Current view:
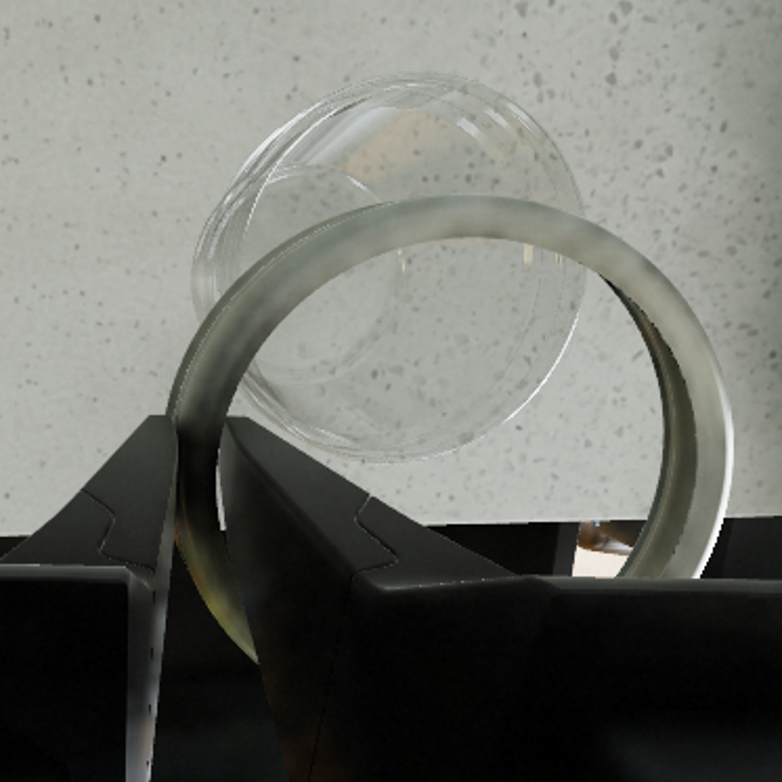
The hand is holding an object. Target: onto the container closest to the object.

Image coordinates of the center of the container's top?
(415, 278)
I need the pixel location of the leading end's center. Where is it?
(411, 457)
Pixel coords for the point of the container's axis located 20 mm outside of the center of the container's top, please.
(478, 278)
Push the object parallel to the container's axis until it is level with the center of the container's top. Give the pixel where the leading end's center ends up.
(341, 424)
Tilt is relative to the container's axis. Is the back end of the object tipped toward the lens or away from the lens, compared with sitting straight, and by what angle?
Toward the lens, 9°
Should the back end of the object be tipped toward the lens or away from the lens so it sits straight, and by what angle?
Away from the lens, 9°
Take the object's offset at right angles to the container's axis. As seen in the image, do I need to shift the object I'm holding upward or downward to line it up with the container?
upward
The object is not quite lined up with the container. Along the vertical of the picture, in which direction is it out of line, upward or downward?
Downward
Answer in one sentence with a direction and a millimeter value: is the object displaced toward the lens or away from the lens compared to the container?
It is displaced 7.5 mm toward the lens.
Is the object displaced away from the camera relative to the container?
No
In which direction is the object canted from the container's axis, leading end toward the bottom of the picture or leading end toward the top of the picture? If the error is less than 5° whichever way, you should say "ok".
ok
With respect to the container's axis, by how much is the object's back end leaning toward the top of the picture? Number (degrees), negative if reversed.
1
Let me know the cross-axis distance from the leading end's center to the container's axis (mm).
34.7
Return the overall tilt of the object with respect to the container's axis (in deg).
9
